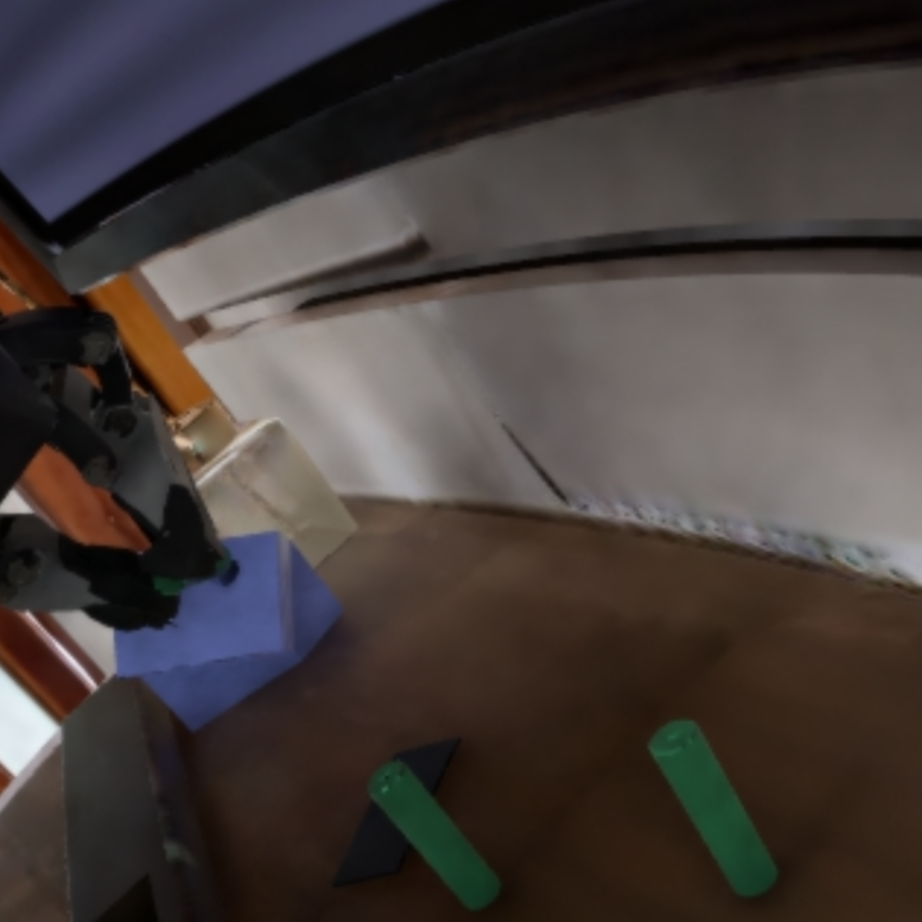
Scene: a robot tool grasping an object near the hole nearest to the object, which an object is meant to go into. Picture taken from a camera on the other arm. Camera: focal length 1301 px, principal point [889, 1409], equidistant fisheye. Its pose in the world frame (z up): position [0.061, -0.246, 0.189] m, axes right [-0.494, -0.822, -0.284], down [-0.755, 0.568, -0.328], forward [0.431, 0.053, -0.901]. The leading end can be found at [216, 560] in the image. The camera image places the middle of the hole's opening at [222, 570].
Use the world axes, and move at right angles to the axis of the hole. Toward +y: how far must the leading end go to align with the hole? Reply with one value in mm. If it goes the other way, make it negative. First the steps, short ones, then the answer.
Move to the right ≈ -2.5 mm, along [-0.22, -0.87, -0.45]
Move toward the bottom of the picture ≈ 1.5 mm, along [-0.38, 0.50, -0.78]
y: -2.5 × -0.87 + 1.5 × 0.5 = 2.9 mm
Answer: 2.9
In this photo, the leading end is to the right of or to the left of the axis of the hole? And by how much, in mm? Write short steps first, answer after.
Leading end at [216, 560], hole at [222, 570]
Gap along the axis ≈ 27.7 mm
Pushed straight in, it lands at [230, 565]
Its miss has a component of 7.7 px to the right
Scale that way ≈ 3.05 px/mm
Offset = 7.7 / 3.05 = 2.5 mm
Answer: Right, 2.5 mm
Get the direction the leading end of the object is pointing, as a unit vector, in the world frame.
[0.90, -0.21, -0.38]
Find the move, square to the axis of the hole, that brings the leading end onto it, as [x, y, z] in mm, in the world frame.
[0.0, 2.9, 0.0]
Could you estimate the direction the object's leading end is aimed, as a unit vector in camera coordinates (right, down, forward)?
[-0.16, -0.67, 0.72]
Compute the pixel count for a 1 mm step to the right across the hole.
3.0
